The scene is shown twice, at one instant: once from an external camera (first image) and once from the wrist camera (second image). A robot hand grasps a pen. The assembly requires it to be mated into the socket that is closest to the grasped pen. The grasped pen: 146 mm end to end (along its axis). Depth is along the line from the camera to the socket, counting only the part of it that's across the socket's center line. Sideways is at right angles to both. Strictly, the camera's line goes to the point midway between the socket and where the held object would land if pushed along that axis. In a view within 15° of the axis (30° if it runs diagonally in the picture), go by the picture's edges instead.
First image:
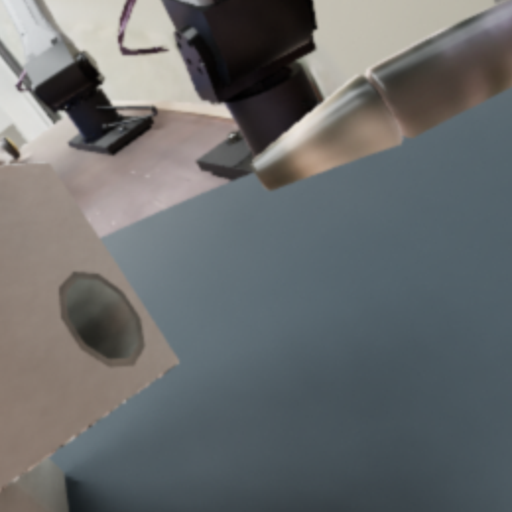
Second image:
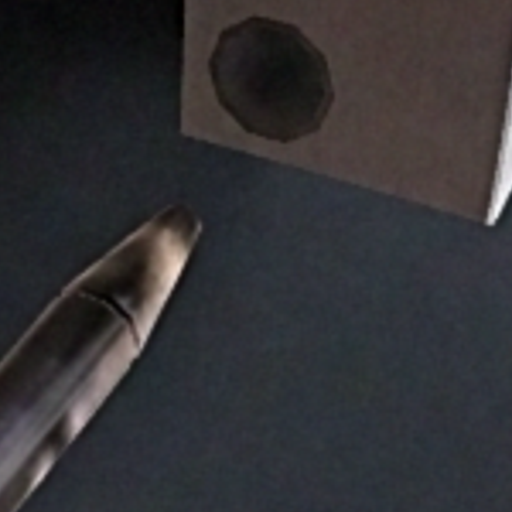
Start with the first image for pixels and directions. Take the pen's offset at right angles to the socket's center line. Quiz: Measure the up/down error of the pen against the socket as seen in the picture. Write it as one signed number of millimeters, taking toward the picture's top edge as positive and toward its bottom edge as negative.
+3 mm
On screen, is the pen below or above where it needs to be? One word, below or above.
above
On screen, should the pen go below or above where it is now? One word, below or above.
below
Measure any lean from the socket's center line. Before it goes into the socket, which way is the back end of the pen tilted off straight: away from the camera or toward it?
The back end is tilted 9° away from the camera.
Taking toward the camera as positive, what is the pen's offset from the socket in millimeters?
-2 mm
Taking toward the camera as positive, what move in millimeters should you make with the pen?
2 mm
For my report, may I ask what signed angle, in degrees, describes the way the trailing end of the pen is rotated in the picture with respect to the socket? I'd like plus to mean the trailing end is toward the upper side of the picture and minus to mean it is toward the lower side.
-5°
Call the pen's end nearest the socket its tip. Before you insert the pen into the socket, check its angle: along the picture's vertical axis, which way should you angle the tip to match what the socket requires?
Down
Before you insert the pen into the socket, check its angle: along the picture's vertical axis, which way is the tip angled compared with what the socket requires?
Up
